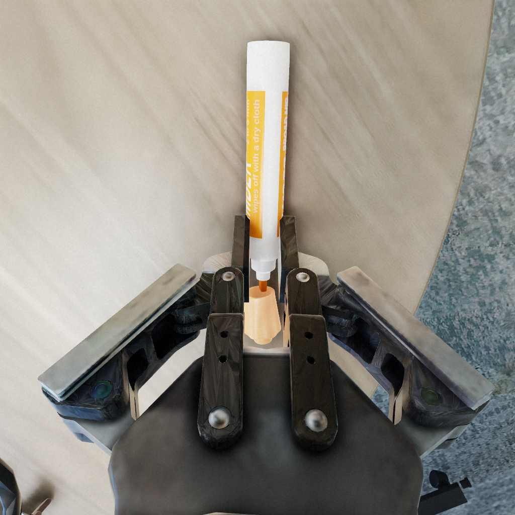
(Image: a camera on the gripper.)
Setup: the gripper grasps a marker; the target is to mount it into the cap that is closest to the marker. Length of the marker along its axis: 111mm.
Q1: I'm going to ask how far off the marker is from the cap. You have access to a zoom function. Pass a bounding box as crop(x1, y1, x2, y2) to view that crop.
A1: crop(220, 220, 320, 320)
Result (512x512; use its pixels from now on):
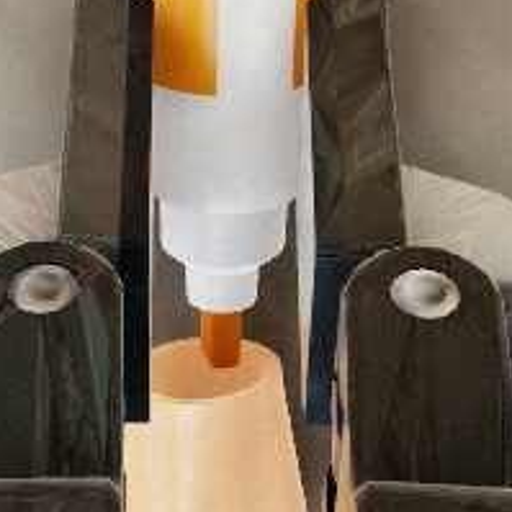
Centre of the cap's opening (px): (202, 368)
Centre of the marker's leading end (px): (220, 360)
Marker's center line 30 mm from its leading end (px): (226, 77)
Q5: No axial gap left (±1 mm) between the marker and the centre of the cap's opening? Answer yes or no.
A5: Yes
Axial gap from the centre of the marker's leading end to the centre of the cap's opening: 0.1 cm
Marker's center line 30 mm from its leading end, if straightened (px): (197, 73)
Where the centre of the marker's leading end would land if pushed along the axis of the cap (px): (220, 365)
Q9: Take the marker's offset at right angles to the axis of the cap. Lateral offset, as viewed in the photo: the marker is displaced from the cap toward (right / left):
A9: Right
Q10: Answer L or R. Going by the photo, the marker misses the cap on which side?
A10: R
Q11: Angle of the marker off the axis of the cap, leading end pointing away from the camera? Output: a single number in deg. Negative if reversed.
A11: 2.9
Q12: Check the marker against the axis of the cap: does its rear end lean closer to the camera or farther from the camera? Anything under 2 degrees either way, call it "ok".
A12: Closer
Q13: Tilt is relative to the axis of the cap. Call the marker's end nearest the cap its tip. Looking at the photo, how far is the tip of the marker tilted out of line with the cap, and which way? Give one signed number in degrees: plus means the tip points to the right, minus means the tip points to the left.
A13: -5.1°
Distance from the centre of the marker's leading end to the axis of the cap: 0.2 cm
